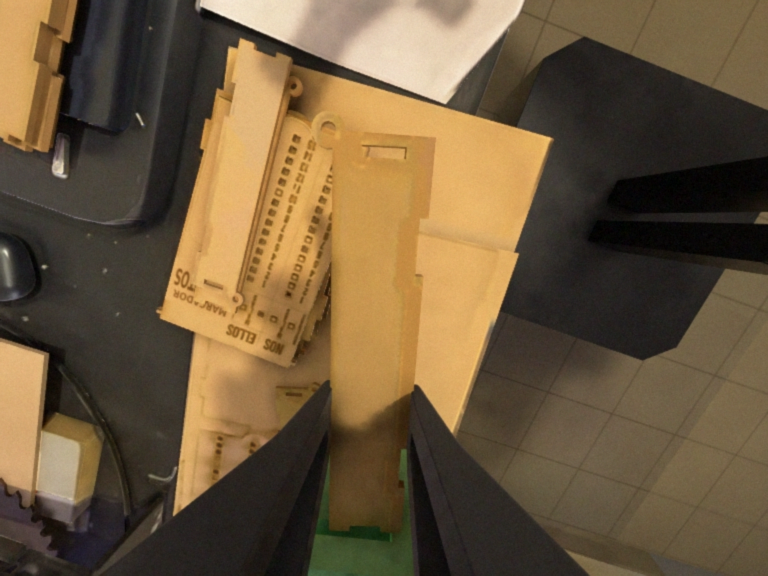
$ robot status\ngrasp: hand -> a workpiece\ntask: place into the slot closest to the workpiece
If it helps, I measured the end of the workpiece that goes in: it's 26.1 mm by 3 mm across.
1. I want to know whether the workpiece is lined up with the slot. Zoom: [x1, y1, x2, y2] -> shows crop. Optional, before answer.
[190, 250, 500, 560]
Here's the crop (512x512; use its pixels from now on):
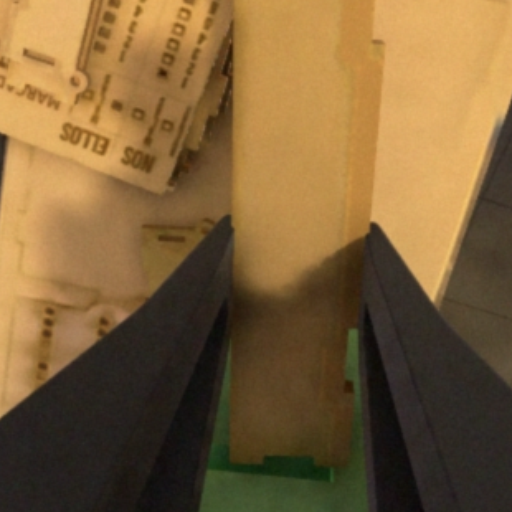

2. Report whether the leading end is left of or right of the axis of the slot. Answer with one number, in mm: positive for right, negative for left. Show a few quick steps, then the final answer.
Leading end at [288, 458], slot at [267, 461]
Gap along the axis ≈ 1.5 mm
Pushed straight in, it lands at [288, 463]
Its miss has a component of 20.7 px right
Scale that way ≈ 4.55 px/mm
Offset = 20.7 / 4.55 = 4.5 mm
Final answer: +4.5

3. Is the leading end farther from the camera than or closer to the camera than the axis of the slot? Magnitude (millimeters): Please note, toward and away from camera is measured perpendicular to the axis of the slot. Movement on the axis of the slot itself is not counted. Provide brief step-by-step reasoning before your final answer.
Leading end at [288, 458], slot at [267, 461]
Gap along the axis ≈ 1.5 mm
Pushed straight in, it lands at [288, 463]
Its miss has a component of 1.6 px closer to the camera
Scale that way ≈ 4.59 px/mm
Offset = 1.6 / 4.59 = 0.3 mm
Final answer: Closer, 0.3 mm

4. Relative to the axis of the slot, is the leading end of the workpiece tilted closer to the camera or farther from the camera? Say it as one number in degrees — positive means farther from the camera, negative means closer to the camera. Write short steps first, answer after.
Leading end at [288, 458]
50 mm back along its center line: [298, 260]
If it were straight, that would be at [300, 257]
The difference has a component of 3.0 px closer to the camera
At about 3.14 px/mm, that's 3.0 / 3.14 = 1.0 mm
Its back end leans asin(1.0 / 50) = 1° that way, so its leading end points farther from the camera
Final answer: +1

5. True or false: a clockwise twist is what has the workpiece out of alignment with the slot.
False

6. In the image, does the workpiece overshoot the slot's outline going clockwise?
No.
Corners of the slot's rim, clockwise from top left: [206, 442], [333, 455], [333, 482], [199, 468]
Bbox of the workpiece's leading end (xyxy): [229, 449, 348, 467]
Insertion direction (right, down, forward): [-0.06, 0.97, 0.23]
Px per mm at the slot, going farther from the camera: 4.6
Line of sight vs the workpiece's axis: 37°
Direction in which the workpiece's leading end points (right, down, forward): [-0.05, 0.97, 0.25]
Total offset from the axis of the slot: 4.6 mm
